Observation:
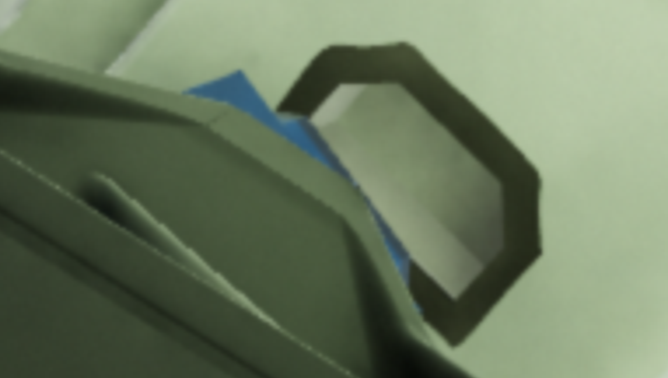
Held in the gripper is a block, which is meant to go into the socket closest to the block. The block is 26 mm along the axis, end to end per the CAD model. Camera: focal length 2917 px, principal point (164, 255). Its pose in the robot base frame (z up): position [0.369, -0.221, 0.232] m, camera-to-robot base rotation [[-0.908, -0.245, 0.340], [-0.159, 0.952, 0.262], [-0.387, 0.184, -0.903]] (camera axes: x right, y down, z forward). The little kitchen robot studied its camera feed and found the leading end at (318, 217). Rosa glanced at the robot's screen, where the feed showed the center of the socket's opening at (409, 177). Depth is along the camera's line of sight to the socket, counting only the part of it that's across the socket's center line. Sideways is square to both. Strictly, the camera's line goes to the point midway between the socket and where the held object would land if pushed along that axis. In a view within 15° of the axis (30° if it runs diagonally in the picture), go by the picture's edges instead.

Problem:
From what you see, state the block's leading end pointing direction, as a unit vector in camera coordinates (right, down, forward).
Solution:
[0.39, -0.18, 0.90]
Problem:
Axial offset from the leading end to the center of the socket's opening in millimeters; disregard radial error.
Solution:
16 mm
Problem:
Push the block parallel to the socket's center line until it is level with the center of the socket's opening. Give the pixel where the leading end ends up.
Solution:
(387, 182)
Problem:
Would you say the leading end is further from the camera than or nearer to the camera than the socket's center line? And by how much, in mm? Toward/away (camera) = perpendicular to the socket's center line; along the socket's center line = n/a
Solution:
2 mm further
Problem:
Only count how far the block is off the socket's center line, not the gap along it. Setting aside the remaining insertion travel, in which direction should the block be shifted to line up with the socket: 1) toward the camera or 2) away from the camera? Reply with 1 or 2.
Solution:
1
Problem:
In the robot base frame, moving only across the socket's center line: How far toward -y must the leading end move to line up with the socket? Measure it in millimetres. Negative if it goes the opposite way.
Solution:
1
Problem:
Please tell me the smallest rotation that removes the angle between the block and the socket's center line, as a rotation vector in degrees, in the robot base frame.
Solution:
[0, 0, 0]
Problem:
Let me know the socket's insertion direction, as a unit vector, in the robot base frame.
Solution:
[0.00, 0.00, -1.00]
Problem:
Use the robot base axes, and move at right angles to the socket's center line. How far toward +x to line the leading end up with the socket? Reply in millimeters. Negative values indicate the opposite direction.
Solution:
-2
